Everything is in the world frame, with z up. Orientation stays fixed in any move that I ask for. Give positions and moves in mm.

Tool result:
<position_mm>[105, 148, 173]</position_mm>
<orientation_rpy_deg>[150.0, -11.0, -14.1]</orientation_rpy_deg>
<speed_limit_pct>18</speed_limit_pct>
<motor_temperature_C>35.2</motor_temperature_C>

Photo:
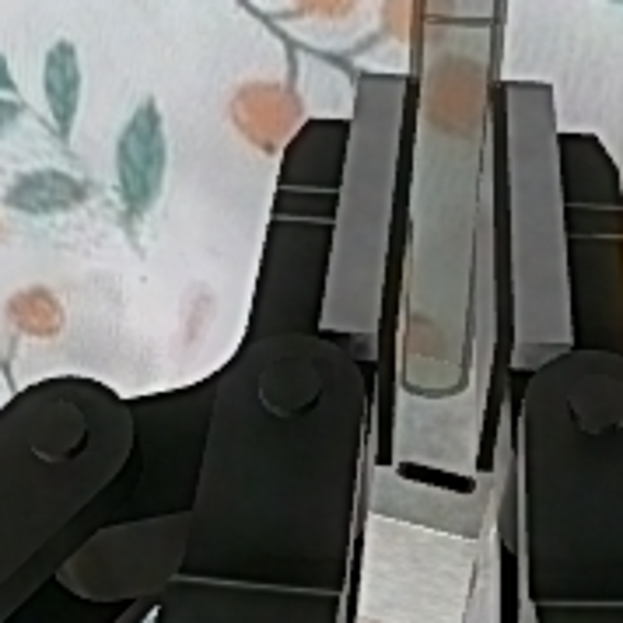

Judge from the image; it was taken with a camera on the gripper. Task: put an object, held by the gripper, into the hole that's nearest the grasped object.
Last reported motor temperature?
35.2 C
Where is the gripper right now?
[105, 148, 173]
